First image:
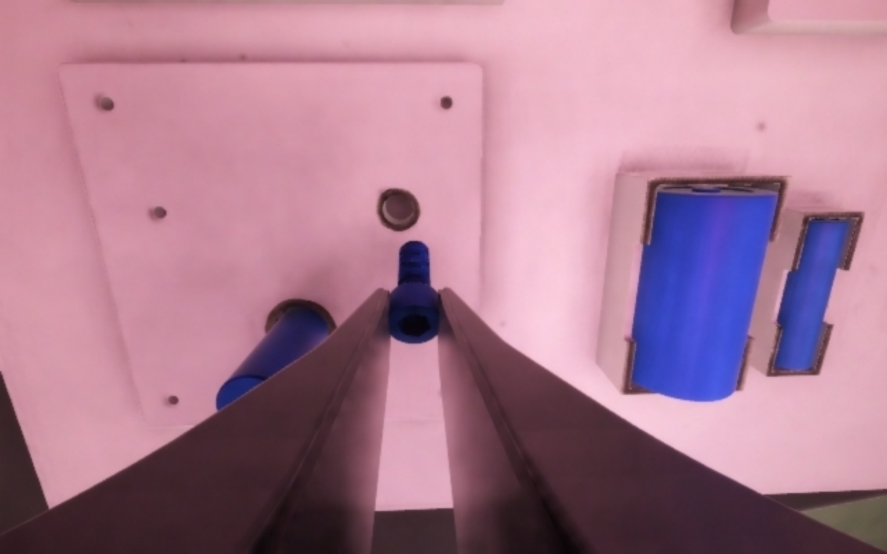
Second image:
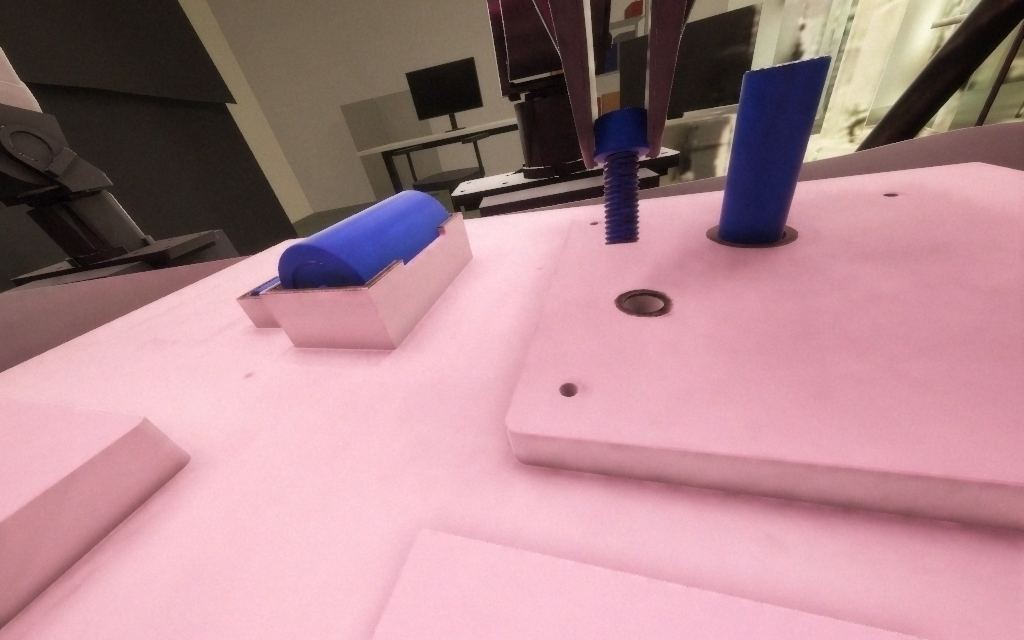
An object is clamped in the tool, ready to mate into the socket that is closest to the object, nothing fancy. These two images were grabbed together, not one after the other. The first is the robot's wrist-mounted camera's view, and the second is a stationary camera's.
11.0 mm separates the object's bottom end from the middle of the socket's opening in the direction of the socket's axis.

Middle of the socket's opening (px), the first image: [397, 209]
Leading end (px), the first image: [414, 251]
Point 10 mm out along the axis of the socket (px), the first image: [395, 214]
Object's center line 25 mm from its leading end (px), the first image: [414, 316]
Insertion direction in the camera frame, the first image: [-0.05, -0.29, 0.96]
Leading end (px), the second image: [621, 243]
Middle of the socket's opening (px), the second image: [643, 302]
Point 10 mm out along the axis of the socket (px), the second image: [645, 263]
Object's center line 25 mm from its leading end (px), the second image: [620, 133]
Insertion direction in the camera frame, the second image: [0.18, 0.83, 0.54]
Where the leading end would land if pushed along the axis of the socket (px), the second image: [621, 283]
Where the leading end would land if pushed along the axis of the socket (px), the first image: [415, 243]
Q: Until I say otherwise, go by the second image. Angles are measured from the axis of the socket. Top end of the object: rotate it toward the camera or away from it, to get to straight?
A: Toward
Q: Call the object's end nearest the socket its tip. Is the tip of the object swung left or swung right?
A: It's swung right.
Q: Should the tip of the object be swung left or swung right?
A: It should be swung left.
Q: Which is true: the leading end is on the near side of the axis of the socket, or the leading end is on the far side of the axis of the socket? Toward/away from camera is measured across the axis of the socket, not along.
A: Far side
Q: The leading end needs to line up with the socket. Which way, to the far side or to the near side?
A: Near side
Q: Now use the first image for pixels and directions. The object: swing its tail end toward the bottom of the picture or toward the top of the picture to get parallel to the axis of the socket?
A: Up
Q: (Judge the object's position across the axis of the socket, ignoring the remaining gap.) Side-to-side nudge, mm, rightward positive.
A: -5 mm
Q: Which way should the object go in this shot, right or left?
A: It should go left.
